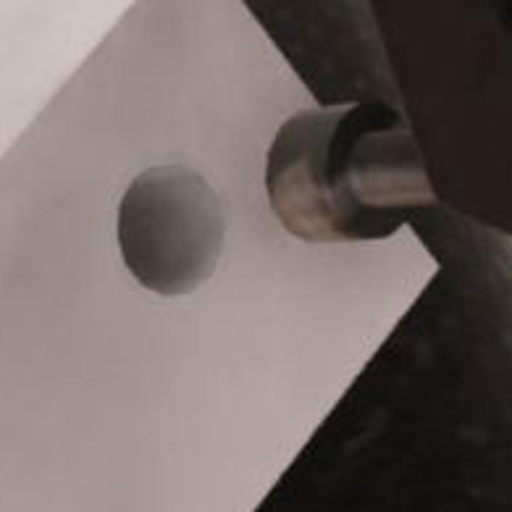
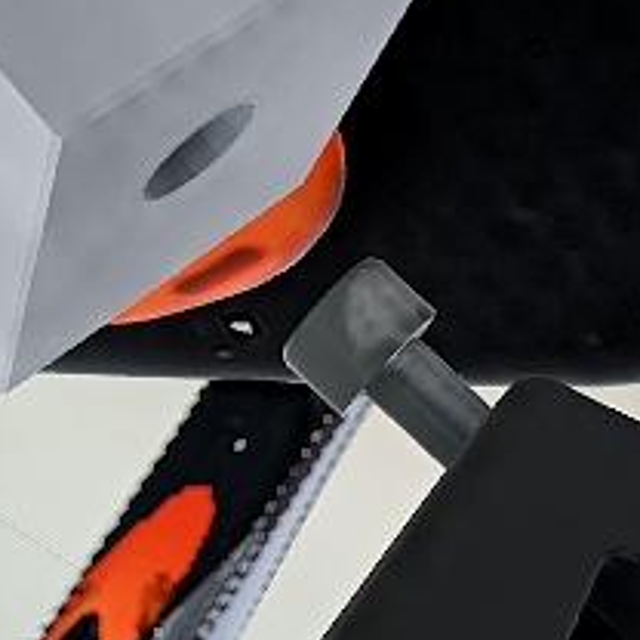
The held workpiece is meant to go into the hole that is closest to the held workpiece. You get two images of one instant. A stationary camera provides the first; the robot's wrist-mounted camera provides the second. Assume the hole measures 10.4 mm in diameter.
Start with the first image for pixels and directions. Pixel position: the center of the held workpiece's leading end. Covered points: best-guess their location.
(307, 176)
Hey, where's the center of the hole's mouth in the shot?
(171, 229)
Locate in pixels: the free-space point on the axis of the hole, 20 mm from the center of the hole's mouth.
(352, 205)
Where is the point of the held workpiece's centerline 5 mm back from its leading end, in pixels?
(362, 171)
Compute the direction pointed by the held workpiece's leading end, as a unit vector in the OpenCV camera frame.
[-0.56, -0.05, 0.83]
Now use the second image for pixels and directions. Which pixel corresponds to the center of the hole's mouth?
(198, 152)
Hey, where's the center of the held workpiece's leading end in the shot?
(325, 305)
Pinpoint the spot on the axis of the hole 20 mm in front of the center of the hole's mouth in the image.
(379, 367)
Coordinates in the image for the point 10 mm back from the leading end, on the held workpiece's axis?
(431, 403)
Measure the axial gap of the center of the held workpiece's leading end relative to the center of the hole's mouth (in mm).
14.4 mm
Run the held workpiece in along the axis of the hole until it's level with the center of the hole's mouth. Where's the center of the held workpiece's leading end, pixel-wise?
(191, 145)
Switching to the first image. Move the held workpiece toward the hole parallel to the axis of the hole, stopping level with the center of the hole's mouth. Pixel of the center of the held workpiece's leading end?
(179, 195)
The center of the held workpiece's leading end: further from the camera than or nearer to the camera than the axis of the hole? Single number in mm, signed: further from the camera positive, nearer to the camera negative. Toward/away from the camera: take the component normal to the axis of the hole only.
1.2
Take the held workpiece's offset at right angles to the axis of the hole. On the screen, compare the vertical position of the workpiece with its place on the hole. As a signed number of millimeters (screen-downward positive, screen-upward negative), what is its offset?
-2.5 mm
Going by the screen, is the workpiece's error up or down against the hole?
The error is up on the screen.
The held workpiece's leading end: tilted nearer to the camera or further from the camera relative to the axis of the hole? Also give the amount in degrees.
nearer, 7°
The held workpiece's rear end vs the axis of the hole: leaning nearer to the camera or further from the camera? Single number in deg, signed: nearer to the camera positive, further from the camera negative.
-7
